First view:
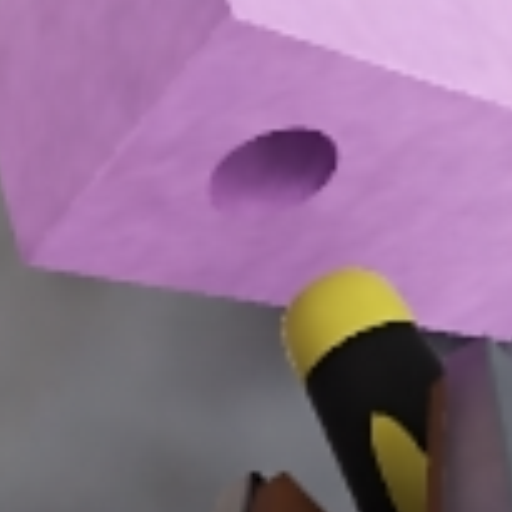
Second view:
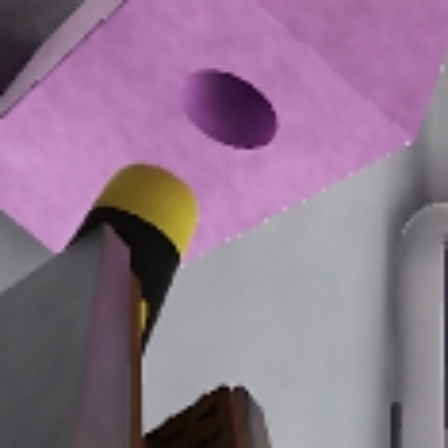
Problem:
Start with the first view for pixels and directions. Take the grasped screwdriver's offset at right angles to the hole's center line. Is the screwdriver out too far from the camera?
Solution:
Yes
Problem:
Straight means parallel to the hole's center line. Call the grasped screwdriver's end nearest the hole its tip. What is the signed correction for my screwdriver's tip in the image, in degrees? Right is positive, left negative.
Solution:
6°
